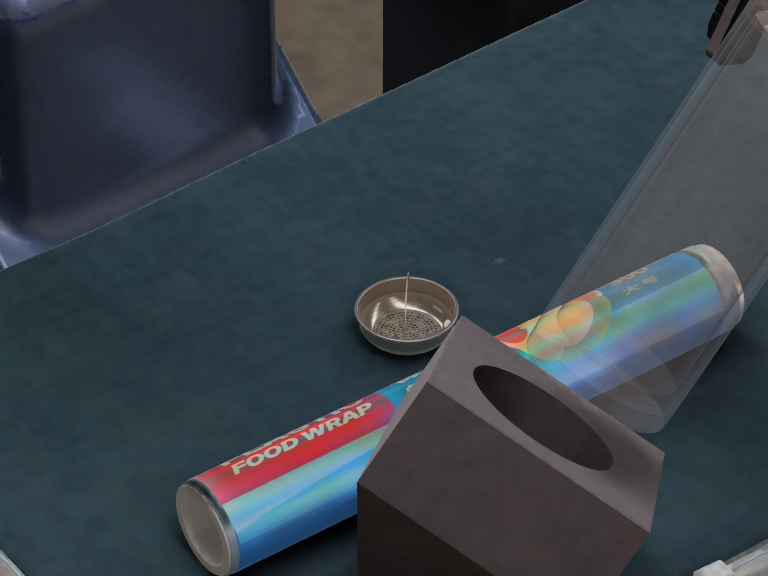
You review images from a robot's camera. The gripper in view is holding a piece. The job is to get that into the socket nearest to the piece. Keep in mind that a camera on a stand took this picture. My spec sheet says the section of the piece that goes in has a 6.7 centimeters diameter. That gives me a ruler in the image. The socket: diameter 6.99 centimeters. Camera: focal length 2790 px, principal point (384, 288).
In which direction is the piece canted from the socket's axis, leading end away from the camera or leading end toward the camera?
Away

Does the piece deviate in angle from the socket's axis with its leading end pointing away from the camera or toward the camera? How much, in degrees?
Away, 4°

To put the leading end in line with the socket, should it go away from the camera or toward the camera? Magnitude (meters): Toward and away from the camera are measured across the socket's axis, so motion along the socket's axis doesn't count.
Away, 0.005 m

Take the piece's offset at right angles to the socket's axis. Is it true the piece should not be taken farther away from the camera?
No

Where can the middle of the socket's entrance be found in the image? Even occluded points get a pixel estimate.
(543, 417)

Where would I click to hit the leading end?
(594, 383)

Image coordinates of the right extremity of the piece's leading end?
(662, 428)

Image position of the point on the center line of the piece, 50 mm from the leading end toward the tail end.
(660, 286)

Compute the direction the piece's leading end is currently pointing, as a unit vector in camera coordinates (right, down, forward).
[-0.50, 0.79, 0.34]

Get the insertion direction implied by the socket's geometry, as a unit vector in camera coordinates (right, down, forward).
[-0.54, 0.80, 0.27]

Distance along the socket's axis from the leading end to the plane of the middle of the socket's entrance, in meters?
0.026 m

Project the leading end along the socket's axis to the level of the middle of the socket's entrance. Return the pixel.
(559, 432)

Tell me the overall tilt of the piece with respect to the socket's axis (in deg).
5°
